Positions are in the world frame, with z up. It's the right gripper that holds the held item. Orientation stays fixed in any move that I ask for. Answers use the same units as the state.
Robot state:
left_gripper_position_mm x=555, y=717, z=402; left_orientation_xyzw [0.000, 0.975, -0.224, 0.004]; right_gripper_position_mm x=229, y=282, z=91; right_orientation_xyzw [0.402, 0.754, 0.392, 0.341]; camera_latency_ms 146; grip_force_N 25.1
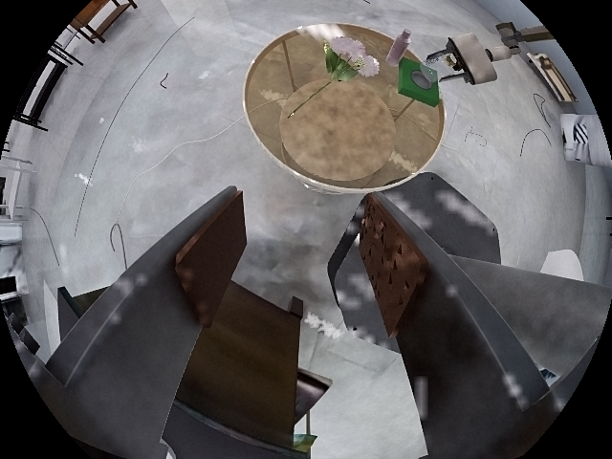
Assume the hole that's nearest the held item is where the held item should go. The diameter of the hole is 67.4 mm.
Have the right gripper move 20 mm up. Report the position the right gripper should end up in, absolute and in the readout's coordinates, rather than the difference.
x=229, y=282, z=111
